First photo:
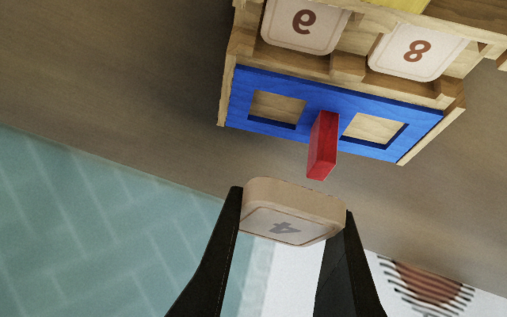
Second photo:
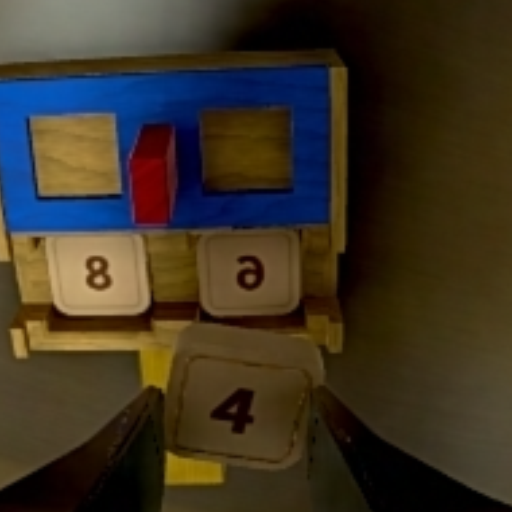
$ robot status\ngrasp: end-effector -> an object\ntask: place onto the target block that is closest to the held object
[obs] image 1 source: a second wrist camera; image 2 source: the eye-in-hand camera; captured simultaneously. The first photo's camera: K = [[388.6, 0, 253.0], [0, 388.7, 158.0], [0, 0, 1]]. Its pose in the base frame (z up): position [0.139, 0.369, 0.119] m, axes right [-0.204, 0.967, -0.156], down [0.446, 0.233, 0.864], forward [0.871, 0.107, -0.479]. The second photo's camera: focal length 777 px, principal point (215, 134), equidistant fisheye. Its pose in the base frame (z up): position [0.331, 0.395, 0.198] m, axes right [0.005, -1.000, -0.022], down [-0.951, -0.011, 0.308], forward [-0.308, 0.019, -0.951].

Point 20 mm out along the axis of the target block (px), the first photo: (298, 65)
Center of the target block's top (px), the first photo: (304, 22)
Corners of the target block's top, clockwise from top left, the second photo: (194, 227), (301, 222), (301, 314), (200, 318)
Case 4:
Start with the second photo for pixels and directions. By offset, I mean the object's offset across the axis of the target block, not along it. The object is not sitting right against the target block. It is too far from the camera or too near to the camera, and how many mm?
Too near to the camera, by 8.5 mm.
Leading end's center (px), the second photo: (239, 388)
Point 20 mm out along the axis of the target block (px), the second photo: (250, 309)
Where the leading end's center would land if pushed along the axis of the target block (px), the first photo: (305, 42)
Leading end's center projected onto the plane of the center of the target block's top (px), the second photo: (238, 244)
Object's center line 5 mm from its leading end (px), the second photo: (239, 403)
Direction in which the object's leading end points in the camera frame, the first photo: [0.16, -0.87, 0.47]
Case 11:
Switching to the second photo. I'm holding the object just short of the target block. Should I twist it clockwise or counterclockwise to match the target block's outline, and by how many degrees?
Counterclockwise, 13 degrees.
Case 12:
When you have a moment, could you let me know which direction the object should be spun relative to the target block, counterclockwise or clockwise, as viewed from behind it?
Counterclockwise
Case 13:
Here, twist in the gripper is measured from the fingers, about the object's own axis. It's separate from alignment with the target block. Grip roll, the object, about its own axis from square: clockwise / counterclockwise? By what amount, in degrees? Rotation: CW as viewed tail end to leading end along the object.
Clockwise, 12°
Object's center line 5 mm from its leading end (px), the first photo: (282, 219)
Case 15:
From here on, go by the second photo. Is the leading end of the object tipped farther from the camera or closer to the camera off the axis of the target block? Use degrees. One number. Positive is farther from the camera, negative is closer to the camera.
1
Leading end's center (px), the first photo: (284, 203)
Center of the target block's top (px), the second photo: (249, 272)
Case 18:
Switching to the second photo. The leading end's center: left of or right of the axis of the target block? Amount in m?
Left, 0.0028 m
